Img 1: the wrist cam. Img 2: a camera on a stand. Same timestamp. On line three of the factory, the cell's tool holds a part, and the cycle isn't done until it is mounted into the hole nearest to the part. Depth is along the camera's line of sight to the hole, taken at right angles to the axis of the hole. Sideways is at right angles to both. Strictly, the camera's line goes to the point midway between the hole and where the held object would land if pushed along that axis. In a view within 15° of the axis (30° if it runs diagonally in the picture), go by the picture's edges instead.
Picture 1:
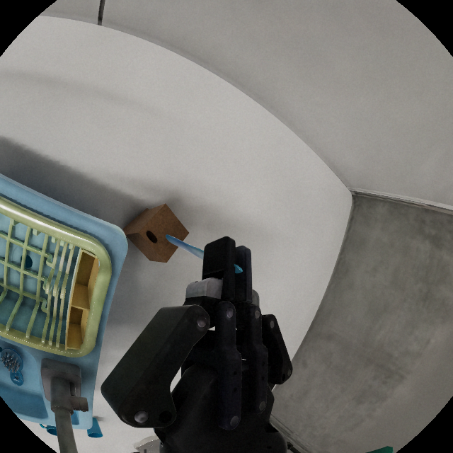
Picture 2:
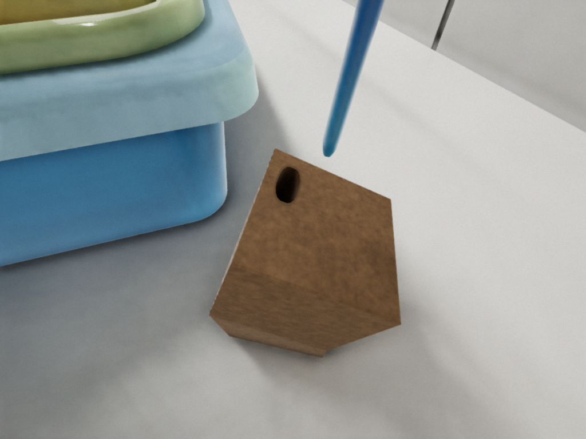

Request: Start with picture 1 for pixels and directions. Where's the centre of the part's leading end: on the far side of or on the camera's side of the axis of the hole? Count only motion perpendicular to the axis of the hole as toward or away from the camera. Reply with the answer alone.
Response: far side
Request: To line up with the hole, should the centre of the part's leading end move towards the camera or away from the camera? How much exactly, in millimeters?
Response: towards, 7 mm
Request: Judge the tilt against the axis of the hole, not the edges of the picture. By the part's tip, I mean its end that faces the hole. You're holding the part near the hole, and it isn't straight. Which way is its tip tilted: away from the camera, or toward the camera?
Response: away
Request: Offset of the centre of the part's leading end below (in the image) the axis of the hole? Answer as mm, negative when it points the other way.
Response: 2
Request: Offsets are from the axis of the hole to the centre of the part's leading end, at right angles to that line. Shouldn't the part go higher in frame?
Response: Yes
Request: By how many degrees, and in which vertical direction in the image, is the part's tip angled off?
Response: 14° up
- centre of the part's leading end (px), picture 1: (167, 237)
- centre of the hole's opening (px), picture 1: (151, 237)
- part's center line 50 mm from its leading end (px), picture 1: (193, 250)
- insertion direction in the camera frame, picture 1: [-0.74, 0.09, 0.67]
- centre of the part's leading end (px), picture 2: (327, 152)
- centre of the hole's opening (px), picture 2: (288, 183)
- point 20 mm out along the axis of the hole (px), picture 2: (315, 133)
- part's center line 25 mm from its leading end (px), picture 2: (359, 37)
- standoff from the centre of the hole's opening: 21 mm
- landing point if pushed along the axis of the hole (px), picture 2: (296, 202)
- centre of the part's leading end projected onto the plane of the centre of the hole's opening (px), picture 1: (157, 238)
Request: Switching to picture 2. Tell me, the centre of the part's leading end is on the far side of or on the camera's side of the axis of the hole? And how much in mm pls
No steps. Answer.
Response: camera's side, 5 mm
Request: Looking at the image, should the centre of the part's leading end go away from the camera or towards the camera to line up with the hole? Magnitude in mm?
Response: away, 5 mm
